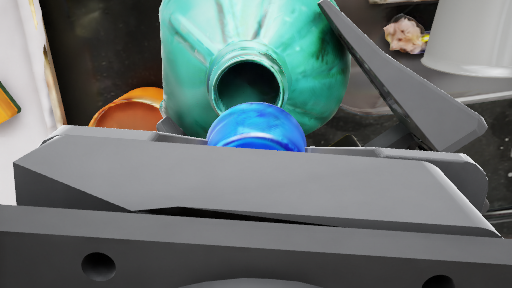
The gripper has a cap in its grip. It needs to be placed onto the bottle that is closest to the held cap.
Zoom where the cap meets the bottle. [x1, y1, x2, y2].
[190, 0, 410, 220]
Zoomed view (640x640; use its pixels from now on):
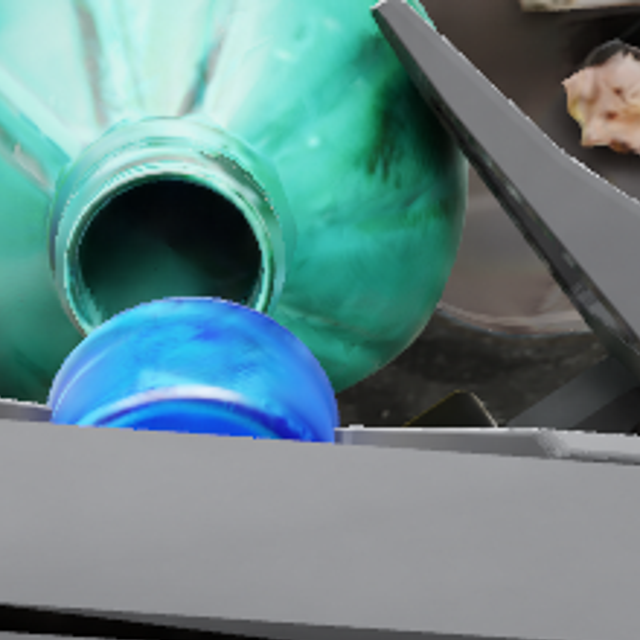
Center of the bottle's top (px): (169, 275)
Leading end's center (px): (192, 423)
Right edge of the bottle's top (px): (276, 274)
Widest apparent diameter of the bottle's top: 214 px
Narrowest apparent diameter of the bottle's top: 206 px
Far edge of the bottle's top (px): (170, 376)
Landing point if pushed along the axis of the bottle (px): (190, 382)
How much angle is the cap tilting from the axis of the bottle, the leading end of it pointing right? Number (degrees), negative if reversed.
1
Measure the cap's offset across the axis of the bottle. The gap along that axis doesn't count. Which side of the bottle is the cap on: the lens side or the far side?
the far side
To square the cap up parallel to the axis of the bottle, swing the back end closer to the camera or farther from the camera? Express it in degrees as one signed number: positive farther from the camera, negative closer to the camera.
-11
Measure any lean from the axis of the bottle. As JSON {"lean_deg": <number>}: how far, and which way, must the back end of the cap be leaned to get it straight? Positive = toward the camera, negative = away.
{"lean_deg": 11}
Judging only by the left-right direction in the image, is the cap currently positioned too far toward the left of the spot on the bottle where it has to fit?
No
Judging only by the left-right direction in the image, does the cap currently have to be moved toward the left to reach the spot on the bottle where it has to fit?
Yes
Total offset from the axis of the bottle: 14.7 mm
